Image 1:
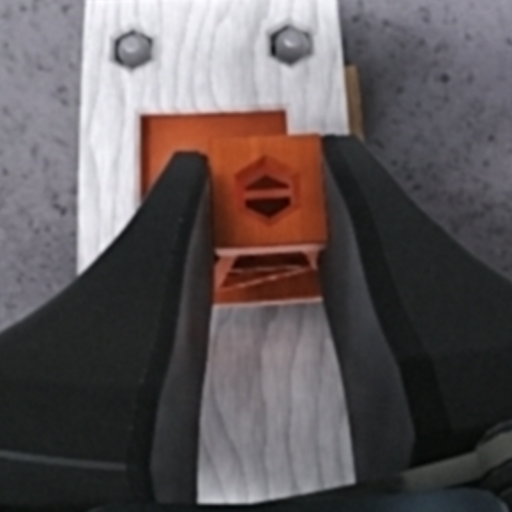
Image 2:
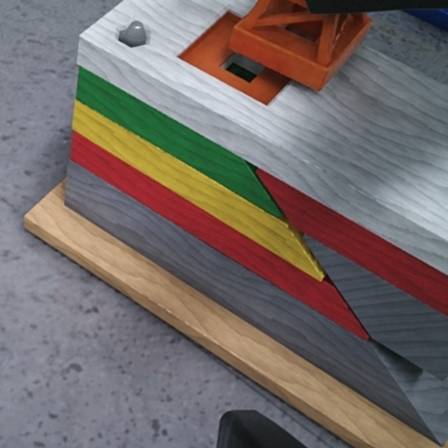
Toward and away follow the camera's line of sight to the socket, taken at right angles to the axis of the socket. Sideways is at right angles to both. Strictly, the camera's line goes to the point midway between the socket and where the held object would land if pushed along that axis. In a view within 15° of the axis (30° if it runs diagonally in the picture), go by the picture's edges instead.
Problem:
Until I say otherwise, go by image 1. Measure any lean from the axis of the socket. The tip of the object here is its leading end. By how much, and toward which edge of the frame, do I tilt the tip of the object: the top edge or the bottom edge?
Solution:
2° toward the top edge
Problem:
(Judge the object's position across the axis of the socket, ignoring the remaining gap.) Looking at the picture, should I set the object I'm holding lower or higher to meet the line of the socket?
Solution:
higher
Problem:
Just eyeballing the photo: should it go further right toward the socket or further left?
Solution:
It should go further left.
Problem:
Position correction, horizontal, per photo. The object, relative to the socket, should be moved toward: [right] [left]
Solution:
Left
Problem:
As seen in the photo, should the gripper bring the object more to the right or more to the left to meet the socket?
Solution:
It should bring it more to the left.
